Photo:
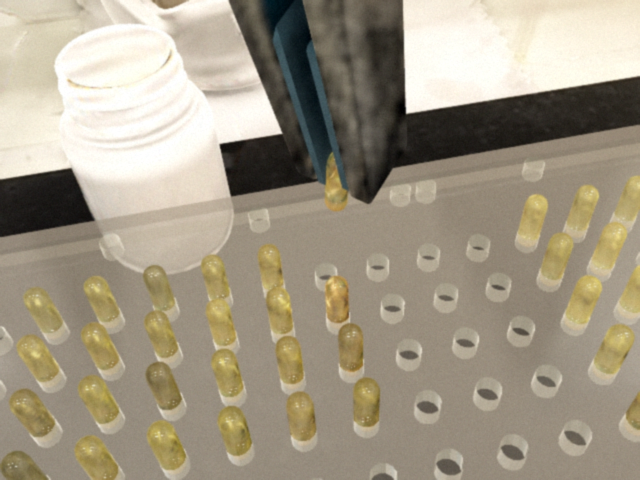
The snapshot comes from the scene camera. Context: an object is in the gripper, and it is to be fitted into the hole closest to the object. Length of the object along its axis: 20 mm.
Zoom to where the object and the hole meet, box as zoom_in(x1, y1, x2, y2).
zoom_in(240, 150, 400, 310)
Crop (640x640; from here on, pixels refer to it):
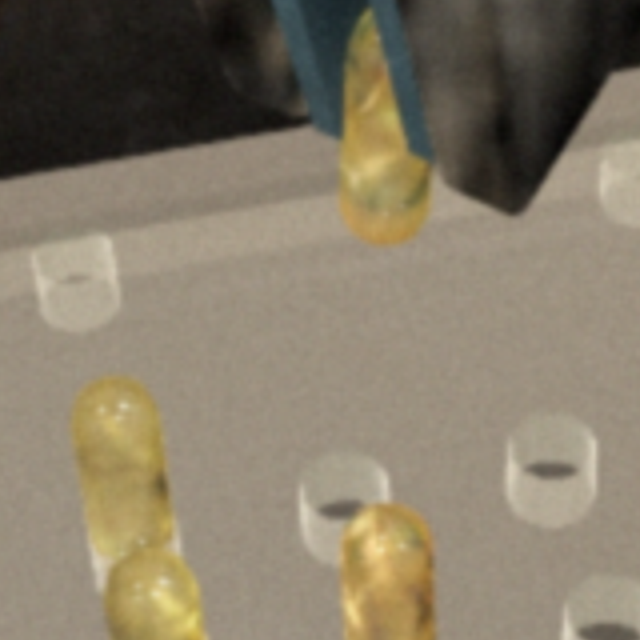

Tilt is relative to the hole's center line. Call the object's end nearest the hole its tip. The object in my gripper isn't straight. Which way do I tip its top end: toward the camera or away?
Away from the camera.

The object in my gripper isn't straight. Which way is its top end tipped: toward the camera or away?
Toward the camera.

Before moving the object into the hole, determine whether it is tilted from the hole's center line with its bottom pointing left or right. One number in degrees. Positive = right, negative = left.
-3

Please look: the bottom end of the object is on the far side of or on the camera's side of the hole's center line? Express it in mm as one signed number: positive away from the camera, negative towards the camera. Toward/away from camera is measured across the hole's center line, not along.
2.7

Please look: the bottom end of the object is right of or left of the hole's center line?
right

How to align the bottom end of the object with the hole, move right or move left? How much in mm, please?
left, 3.6 mm

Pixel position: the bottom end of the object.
[383, 231]

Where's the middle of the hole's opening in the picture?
[343, 485]

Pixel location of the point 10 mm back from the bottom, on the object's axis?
[388, 123]

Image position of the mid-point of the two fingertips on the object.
[446, 29]

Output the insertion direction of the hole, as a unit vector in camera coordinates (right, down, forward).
[0.05, 0.68, 0.73]

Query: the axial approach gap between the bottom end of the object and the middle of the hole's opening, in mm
22.5 mm

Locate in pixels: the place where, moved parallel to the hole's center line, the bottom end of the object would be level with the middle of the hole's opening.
[392, 454]

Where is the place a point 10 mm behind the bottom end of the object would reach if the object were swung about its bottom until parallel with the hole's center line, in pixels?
[378, 118]
